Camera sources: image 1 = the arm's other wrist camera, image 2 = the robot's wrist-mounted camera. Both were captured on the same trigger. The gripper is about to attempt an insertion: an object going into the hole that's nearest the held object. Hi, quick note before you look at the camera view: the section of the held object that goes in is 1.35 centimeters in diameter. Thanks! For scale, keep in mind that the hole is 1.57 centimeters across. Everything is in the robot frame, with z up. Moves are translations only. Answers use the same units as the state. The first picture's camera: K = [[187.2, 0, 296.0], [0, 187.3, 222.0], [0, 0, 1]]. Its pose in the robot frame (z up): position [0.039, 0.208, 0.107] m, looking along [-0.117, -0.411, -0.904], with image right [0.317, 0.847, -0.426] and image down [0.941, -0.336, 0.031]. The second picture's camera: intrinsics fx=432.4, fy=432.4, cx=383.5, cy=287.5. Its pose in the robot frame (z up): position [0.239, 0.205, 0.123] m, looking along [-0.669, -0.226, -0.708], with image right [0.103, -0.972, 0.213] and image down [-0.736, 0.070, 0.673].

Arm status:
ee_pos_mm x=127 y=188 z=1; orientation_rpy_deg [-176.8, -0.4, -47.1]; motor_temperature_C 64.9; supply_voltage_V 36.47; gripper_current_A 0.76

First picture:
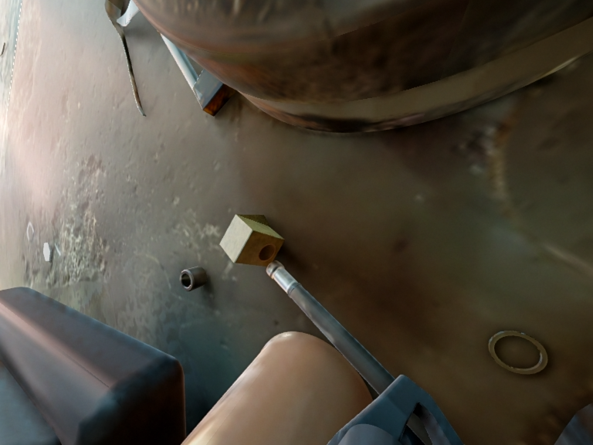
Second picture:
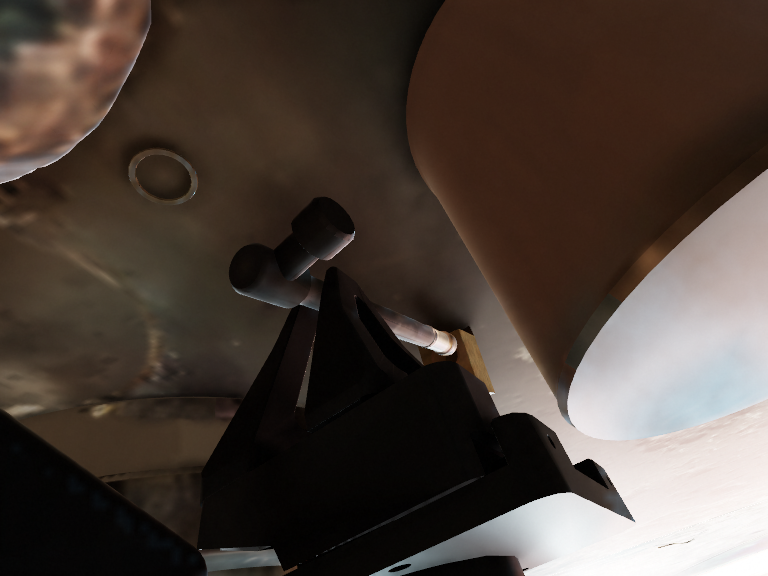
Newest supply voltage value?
36.47 V

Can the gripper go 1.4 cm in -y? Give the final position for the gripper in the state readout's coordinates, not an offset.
x=127 y=174 z=1
